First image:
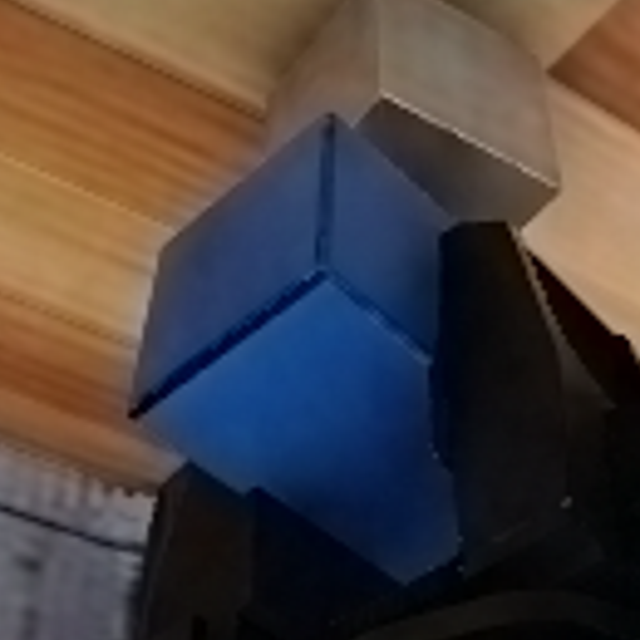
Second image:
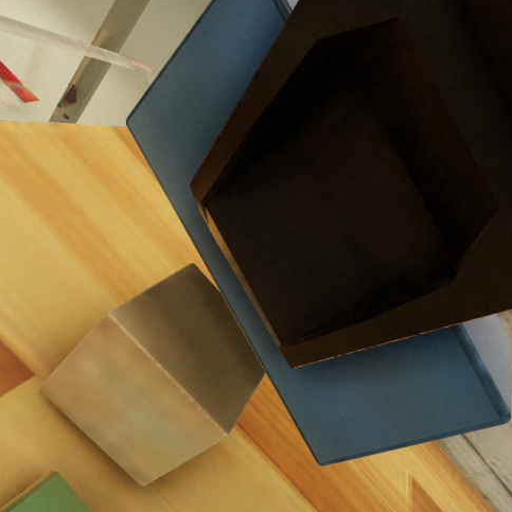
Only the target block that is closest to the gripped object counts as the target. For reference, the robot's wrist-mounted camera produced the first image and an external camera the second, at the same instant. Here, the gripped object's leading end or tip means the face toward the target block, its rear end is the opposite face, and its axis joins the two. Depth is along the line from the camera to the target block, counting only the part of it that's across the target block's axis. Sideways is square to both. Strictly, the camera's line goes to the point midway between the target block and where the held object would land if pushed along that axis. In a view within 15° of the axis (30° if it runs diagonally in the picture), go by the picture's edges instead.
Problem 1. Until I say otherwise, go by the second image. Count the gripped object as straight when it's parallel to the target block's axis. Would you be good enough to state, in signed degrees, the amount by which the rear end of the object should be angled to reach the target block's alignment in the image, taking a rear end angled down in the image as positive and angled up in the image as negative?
-6°
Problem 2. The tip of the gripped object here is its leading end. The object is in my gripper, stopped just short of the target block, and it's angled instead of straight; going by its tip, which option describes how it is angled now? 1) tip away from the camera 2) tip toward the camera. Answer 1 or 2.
1
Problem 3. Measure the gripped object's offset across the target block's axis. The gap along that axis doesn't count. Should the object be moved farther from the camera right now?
No
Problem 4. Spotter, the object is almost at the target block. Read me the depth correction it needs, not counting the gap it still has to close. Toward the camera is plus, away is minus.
+1.2 mm
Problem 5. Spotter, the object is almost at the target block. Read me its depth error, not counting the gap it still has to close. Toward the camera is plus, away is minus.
-1.2 mm
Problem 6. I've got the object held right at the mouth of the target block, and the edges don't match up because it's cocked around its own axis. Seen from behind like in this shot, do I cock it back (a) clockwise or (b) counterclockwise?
b
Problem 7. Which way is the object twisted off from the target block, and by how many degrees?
Clockwise, 13°
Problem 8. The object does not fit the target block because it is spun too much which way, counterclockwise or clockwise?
clockwise
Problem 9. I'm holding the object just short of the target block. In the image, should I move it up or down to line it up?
down
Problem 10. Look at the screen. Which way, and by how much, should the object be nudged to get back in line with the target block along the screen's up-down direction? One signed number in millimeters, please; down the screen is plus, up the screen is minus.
+1.1 mm
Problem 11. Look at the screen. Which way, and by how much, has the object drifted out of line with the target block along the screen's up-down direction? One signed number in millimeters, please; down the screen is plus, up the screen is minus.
-1.1 mm
